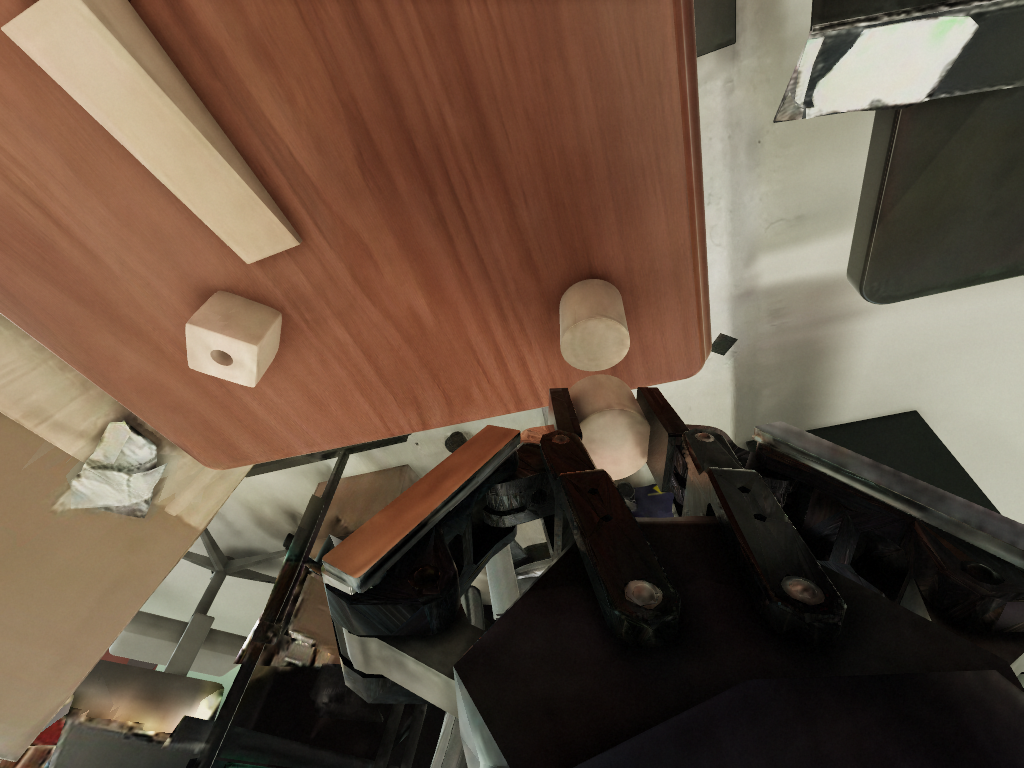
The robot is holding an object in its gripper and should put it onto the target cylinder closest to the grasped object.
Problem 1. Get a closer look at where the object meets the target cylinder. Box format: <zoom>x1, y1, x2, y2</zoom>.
<zoom>450, 270, 720, 540</zoom>
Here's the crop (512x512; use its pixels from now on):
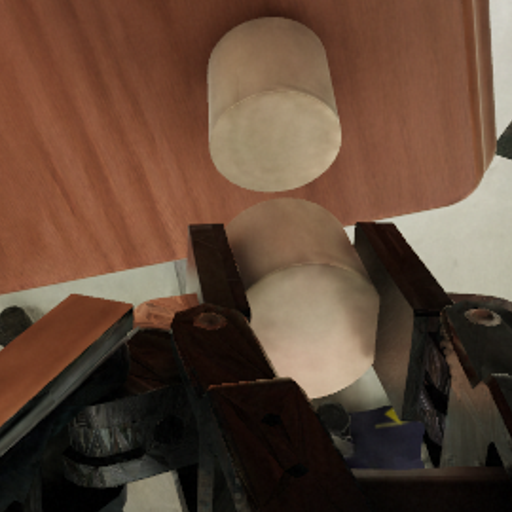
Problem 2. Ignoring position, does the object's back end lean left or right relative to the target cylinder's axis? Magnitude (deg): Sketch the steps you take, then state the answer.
Leading end at [280, 260]
20 mm back along its center line: [299, 308]
If it were straight, that would be at [289, 335]
The difference has a component of 12.5 px right
At about 5.33 px/mm, that's 12.5 / 5.33 = 2.3 mm
Its back end leans asin(2.3 / 20) = 7° that way, so its leading end points left
Final answer: 7 degrees right
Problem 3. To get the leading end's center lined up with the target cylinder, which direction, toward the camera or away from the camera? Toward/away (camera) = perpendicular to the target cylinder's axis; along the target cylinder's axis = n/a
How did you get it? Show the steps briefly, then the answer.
Leading end at [280, 260], target cylinder at [274, 144]
Gap along the axis ≈ 23.3 mm
Pushed straight on, it lands at [271, 186]
Its miss has a component of 40.8 px away from the camera
Scale that way ≈ 3.37 px/mm
Offset = 40.8 / 3.37 = 12.1 mm
Final answer: Toward
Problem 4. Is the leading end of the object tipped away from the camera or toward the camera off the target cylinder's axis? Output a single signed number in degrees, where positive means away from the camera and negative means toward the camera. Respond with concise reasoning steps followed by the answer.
If it were straight, the object would be seen about 47° from end-on
It's seen about 29° from end-on
Its back end leans 47 - 29 = 18° toward the camera, so its leading end points away from the camera
Final answer: +18
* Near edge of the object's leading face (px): [269, 198]
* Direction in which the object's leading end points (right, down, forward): [0.00, -0.41, 0.91]
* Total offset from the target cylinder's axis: 12.3 mm
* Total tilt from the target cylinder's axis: 20 degrees
